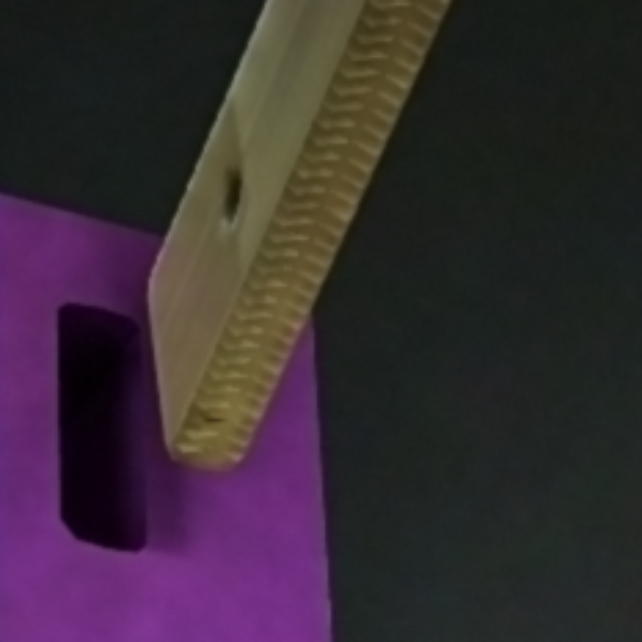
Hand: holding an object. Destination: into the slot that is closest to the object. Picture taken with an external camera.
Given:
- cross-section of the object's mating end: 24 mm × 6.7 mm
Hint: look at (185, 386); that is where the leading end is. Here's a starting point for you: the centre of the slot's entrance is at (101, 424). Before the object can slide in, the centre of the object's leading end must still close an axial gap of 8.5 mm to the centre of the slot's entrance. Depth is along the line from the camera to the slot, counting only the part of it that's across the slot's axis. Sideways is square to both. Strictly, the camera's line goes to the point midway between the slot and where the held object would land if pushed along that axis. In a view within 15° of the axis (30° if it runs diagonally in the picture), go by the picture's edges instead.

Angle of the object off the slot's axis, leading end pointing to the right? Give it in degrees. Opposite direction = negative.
+10
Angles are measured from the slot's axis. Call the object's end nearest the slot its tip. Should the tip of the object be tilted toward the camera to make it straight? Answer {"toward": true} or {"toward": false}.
{"toward": false}
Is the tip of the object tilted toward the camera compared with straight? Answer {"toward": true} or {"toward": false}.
{"toward": true}
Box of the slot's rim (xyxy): [57, 296, 147, 557]
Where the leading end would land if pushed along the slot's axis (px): (143, 440)
